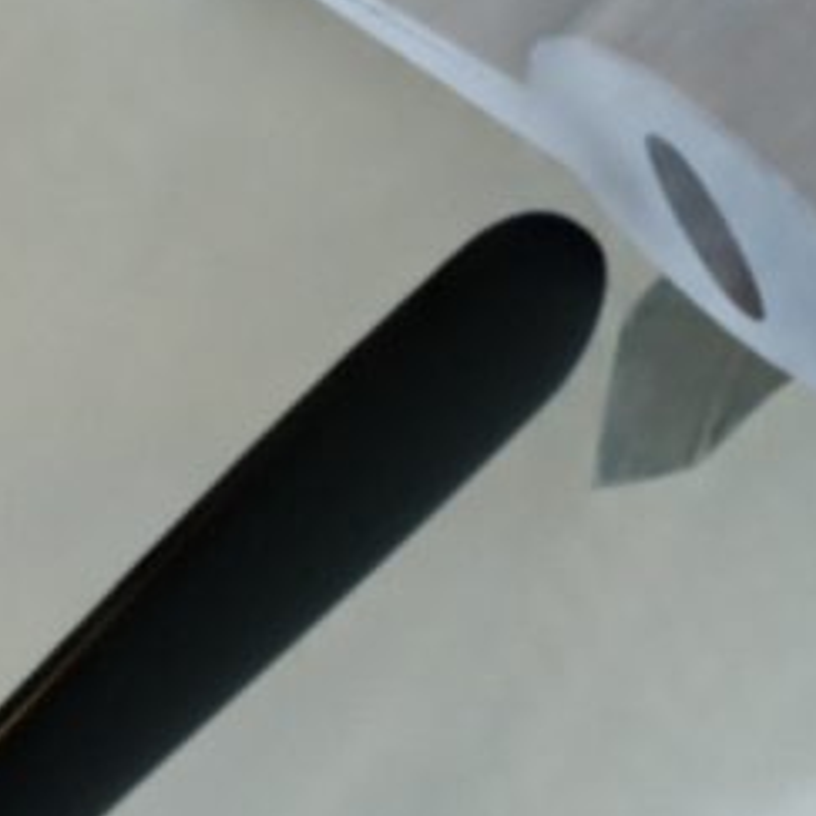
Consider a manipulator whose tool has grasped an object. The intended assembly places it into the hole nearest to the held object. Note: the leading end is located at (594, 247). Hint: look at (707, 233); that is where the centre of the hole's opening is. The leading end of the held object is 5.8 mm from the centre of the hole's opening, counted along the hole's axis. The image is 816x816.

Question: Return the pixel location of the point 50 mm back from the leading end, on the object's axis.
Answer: (103, 718)
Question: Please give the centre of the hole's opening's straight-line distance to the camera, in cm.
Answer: 12.0 cm
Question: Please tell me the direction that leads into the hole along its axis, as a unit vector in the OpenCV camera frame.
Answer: [0.71, -0.70, 0.09]
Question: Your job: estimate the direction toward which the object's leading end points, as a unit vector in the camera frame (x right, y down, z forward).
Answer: [0.71, -0.67, 0.24]
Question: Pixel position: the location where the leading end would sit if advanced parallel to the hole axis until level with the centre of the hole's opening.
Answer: (647, 194)
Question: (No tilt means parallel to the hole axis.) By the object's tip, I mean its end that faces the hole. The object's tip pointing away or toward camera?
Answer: away
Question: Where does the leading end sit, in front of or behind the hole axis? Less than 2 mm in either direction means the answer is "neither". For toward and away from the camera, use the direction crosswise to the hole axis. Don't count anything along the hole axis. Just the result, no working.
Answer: Behind
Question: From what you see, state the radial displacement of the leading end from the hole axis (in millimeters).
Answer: 7 mm
